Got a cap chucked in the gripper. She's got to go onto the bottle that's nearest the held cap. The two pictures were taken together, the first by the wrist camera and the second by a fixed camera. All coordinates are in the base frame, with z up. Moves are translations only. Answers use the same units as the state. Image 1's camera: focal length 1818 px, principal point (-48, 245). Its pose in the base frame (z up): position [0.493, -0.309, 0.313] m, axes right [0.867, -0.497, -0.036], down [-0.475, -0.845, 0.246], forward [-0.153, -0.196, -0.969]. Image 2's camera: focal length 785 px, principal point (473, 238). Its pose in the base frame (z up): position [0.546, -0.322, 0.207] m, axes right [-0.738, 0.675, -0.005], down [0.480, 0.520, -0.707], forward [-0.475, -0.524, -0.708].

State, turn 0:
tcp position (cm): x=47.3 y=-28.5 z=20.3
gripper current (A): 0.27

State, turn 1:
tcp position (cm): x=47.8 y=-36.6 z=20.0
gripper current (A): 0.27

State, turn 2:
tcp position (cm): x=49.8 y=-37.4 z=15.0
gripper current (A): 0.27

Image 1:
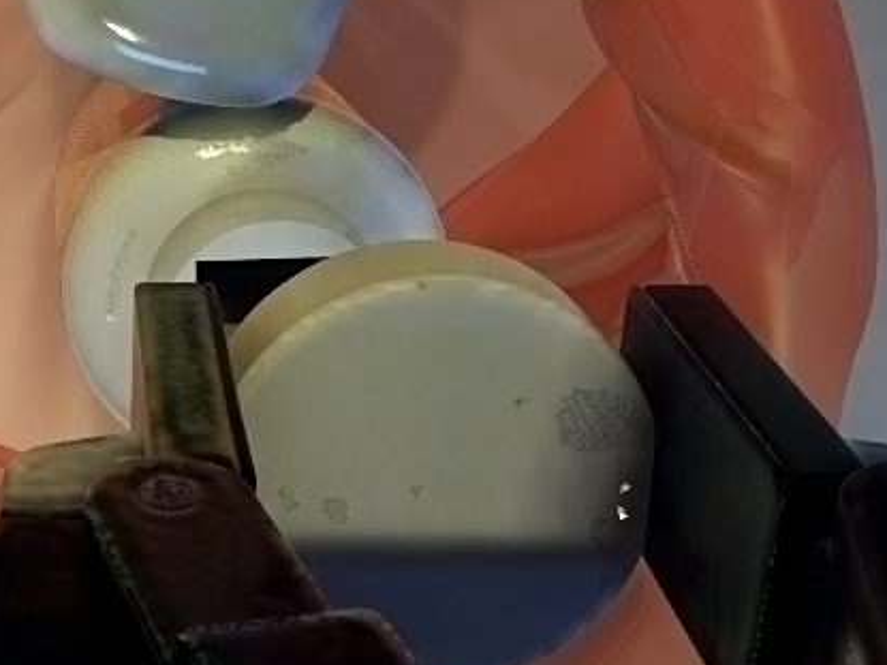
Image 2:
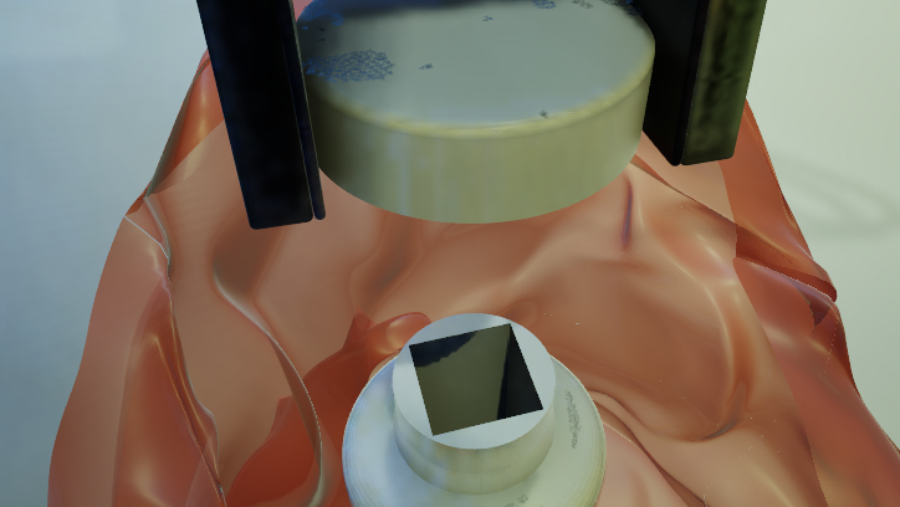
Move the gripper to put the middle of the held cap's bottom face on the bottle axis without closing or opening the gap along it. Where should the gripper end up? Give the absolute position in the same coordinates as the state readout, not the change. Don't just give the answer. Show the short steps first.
Now at x=49.8 y=-37.4 z=15.0
Move by x=-0.7 y=-0.8 z=0.0
x: 49.8 - 0.7 = 49.1
y: -37.4 - 0.8 = -38.2
z: 15.0 + 0.0 = 15.0
Final answer: x=49.1 y=-38.2 z=15.0

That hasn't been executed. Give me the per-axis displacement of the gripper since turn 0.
x=2.5 y=-8.9 z=-5.3

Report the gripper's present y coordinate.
-37.4 cm

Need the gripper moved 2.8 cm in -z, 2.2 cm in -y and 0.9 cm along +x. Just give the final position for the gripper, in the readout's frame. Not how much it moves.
x=50.7 y=-39.6 z=12.2
